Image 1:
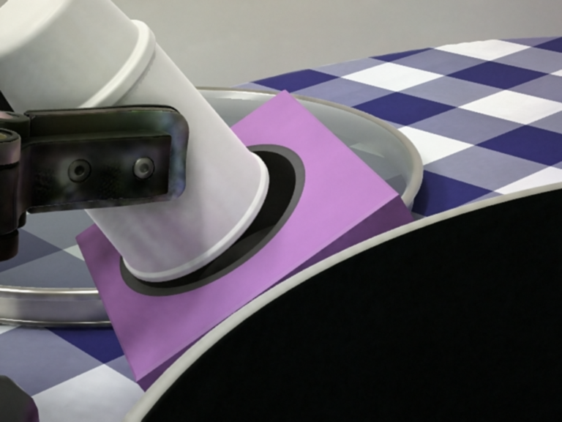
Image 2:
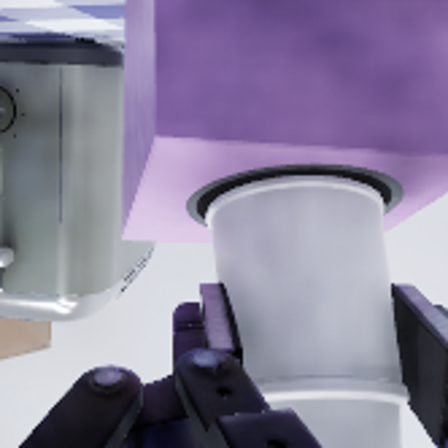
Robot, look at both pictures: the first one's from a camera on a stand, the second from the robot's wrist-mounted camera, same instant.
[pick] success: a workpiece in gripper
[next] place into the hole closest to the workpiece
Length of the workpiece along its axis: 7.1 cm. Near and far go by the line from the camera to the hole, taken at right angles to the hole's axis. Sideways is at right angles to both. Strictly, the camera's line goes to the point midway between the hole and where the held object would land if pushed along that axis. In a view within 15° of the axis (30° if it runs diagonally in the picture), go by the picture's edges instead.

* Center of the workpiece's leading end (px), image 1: (196, 216)
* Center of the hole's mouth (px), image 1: (210, 216)
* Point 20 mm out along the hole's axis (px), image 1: (169, 159)
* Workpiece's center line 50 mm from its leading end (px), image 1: (77, 73)
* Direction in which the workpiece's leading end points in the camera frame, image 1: [0.52, 0.68, 0.51]
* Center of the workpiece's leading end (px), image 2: (292, 211)
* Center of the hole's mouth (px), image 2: (291, 205)
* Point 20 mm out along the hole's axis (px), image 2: (298, 277)
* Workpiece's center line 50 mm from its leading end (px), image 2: (314, 409)
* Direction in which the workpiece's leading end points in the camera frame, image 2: [0.01, -0.89, 0.45]
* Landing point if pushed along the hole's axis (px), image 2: (291, 201)
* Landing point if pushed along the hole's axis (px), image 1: (202, 224)
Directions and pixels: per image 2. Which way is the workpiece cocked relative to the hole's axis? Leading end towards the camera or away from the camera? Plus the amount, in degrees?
Away, 3°
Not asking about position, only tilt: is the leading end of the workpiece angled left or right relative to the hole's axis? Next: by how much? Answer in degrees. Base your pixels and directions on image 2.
Left, 1°
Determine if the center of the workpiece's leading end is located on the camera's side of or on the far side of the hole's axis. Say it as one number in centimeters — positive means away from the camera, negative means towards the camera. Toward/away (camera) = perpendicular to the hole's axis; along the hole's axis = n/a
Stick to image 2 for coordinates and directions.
-0.30
